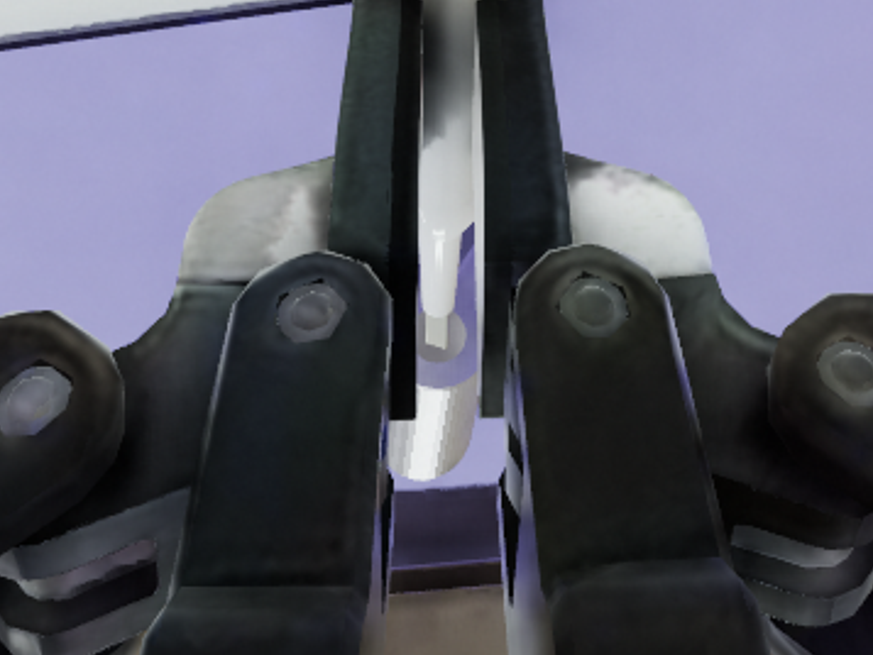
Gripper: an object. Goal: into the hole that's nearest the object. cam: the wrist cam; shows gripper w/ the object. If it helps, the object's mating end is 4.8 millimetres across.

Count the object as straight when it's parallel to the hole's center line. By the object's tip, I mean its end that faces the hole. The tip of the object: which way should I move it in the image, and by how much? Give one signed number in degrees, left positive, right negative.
5°
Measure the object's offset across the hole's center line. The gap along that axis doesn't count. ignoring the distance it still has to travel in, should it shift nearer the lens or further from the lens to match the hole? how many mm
further from the lens, 5.9 mm
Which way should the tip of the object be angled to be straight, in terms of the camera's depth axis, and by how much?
Away from the camera, 7°
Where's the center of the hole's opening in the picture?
(437, 334)
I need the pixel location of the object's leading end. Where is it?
(437, 342)
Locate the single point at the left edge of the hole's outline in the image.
(410, 330)
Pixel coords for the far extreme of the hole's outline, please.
(442, 307)
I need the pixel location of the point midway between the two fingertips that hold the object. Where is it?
(446, 33)
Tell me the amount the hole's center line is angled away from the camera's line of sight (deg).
27°
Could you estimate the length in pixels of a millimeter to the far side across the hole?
7.4
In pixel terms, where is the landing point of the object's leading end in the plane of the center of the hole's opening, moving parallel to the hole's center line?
(431, 378)
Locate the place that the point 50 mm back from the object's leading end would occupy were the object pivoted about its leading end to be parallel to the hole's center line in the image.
(476, 97)
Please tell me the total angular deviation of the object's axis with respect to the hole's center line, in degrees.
8°
